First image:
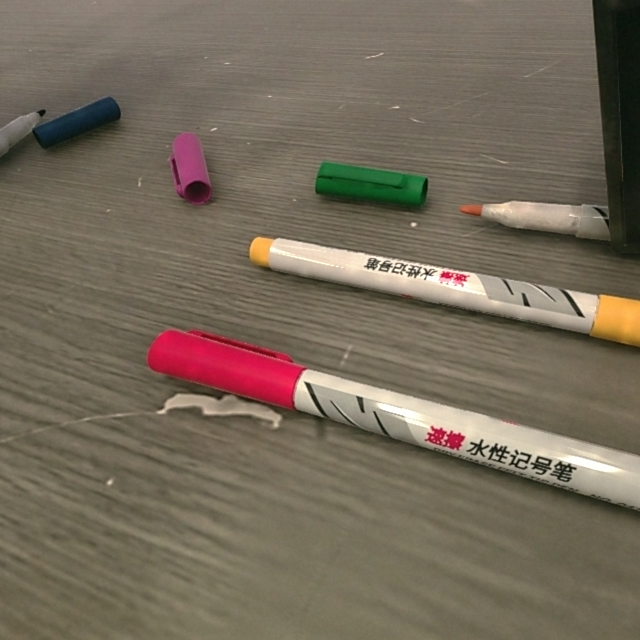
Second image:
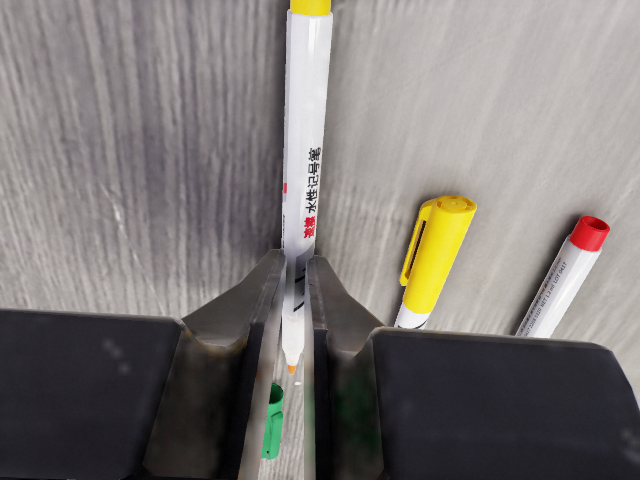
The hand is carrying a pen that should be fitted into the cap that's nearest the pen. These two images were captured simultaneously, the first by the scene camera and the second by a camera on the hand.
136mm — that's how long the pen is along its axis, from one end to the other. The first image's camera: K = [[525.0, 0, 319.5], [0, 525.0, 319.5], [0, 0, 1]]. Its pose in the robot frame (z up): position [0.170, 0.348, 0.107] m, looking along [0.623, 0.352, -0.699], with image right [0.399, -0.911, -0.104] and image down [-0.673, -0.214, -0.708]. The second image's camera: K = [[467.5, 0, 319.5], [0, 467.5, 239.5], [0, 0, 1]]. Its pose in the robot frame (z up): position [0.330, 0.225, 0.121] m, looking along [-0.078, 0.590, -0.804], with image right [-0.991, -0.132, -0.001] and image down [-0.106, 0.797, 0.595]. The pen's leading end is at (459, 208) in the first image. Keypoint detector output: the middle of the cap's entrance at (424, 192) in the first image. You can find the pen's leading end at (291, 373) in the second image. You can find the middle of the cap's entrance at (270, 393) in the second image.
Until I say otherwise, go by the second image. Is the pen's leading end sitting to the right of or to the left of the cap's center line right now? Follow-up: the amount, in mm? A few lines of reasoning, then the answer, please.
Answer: Leading end at (291, 373), cap at (270, 393)
Gap along the axis ≈ 13.9 mm
Pushed straight in, it lands at (288, 395)
Its miss has a component of 17.9 px to the right
Scale that way ≈ 2.47 px/mm
Offset = 17.9 / 2.47 = 7.2 mm
Answer: Right, 7.2 mm
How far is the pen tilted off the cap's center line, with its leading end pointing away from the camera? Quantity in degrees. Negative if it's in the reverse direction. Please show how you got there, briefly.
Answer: Leading end at (291, 373)
50 mm back along its center line: (296, 276)
If it were straight, that would be at (306, 276)
The difference has a component of 1.5 px nearer to the camera
At about 2.0 px/mm, that's 1.5 / 2.0 = 0.8 mm
Its tail end leans asin(0.8 / 50) = 1° that way, so its leading end points further from the camera
Answer: 1
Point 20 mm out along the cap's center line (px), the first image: (482, 200)
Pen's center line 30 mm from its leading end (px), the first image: (557, 218)
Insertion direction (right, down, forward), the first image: [-0.91, -0.22, 0.35]
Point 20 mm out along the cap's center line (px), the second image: (274, 361)
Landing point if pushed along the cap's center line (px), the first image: (418, 202)
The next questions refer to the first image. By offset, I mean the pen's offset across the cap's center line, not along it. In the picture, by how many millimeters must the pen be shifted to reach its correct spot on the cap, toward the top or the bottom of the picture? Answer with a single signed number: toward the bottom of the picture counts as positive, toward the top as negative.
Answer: -3.8 mm
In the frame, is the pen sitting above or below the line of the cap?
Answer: Below
